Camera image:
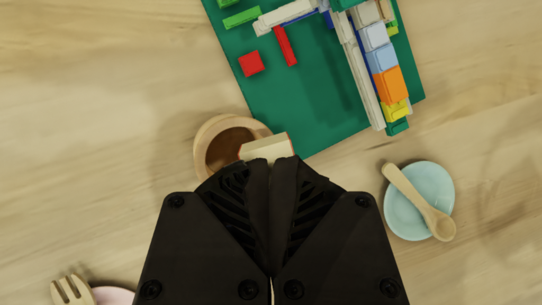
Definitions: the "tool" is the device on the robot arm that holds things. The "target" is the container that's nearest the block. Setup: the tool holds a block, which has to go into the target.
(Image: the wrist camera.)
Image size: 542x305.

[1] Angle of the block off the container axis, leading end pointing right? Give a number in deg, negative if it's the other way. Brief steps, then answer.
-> Leading end at [270, 159]
20 mm back along its center line: [270, 167]
If it were straight, that would be at [278, 164]
The difference has a component of 7.4 px left
At about 1.67 px/mm, that's 7.4 / 1.67 = 4.4 mm
Its rear end leans asin(4.4 / 20) = 13° that way, so its leading end points right
Answer: 13
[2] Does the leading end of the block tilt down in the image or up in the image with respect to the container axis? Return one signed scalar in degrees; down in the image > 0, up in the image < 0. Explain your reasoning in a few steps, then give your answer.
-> Leading end at [270, 159]
20 mm back along its center line: [270, 167]
If it were straight, that would be at [278, 164]
The difference has a component of 2.3 px down in the image
At about 1.7 px/mm, that's 2.3 / 1.7 = 1.4 mm
Its rear end leans asin(1.4 / 20) = 4° that way, so its leading end points up in the image
Answer: -4
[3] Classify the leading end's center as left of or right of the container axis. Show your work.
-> Leading end at [270, 159], container at [239, 159]
Gap along the axis ≈ 13.1 mm
Pushed straight in, it lands at [265, 156]
Its miss has a component of 26.4 px right
Scale that way ≈ 1.46 px/mm
Offset = 26.4 / 1.46 = 18.1 mm
Answer: Right
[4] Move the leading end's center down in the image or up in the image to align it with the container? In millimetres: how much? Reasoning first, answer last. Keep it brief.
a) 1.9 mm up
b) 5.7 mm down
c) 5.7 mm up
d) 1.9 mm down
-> Leading end at [270, 159], container at [239, 159]
Gap along the axis ≈ 13.1 mm
Pushed straight in, it lands at [265, 156]
Its miss has a component of 2.8 px up in the image
Scale that way ≈ 1.47 px/mm
Offset = 2.8 / 1.47 = 1.9 mm
Answer: d
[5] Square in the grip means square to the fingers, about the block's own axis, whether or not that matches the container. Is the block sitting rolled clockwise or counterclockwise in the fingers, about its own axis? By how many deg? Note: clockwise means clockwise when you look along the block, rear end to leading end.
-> Counterclockwise, 16°
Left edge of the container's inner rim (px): [205, 161]
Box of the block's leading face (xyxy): [240, 131, 298, 186]
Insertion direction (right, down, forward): [-0.24, -0.14, 0.96]
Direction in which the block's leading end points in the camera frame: [-0.02, -0.21, 0.98]
